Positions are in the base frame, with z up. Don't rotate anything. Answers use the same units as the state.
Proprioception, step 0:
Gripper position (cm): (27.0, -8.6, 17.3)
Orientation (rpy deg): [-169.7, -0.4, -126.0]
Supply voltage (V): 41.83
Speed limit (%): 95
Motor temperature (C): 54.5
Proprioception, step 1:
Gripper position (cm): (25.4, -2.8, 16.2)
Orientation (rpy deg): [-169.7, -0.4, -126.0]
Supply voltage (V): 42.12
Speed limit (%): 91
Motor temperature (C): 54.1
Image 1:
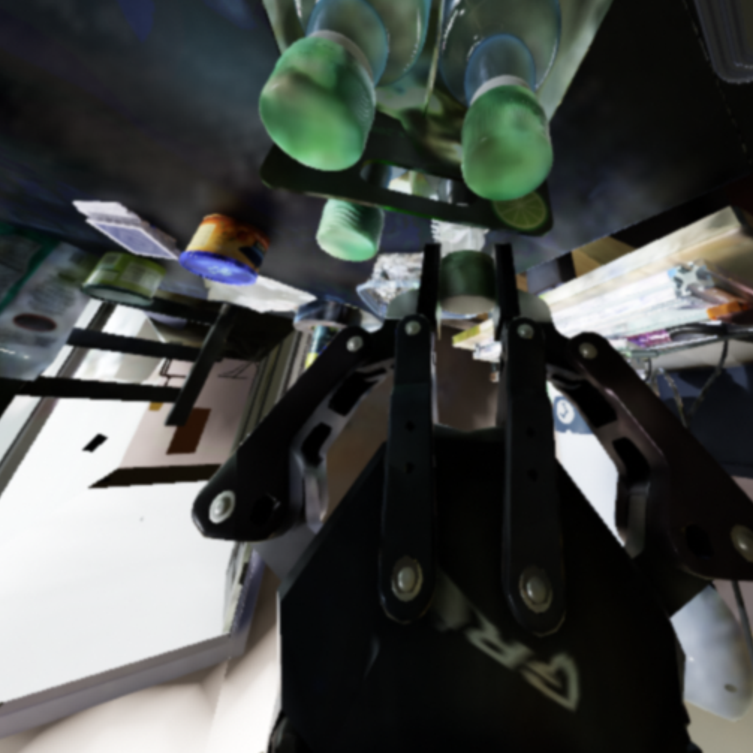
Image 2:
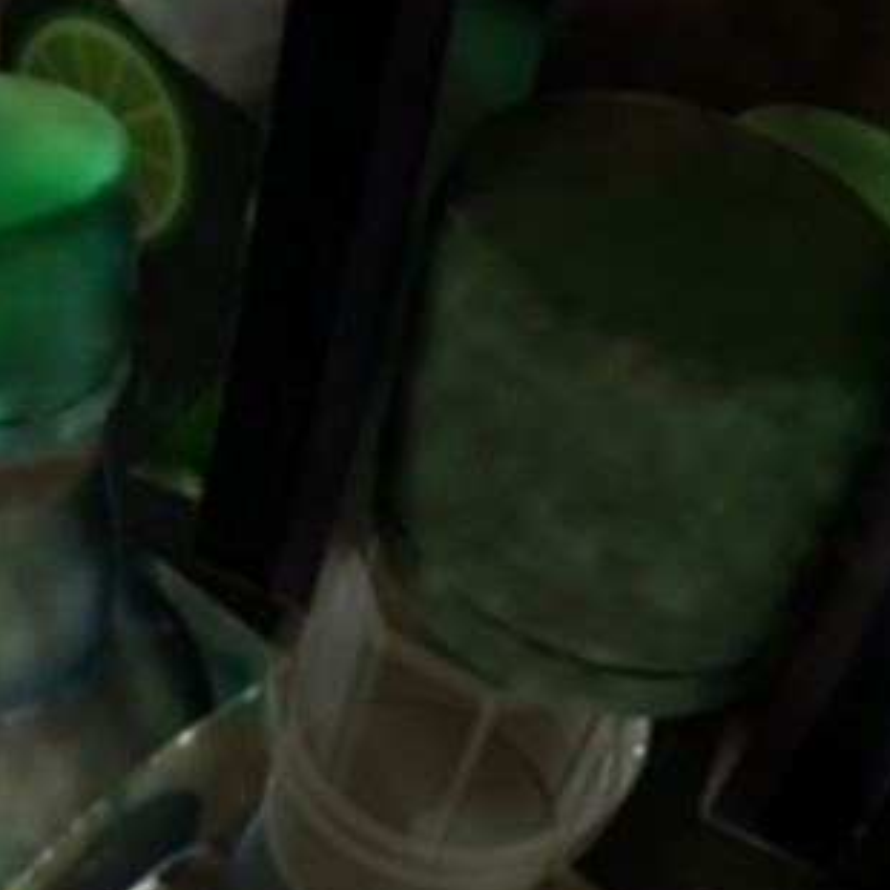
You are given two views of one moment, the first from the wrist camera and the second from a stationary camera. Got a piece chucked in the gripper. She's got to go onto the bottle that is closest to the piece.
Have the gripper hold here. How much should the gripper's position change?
(0.0, 0.0, 0.0)
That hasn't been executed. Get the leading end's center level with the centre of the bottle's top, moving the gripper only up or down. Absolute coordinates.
(25.4, -2.8, 15.9)
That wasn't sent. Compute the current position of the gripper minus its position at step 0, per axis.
(-1.6, 5.8, -1.1)
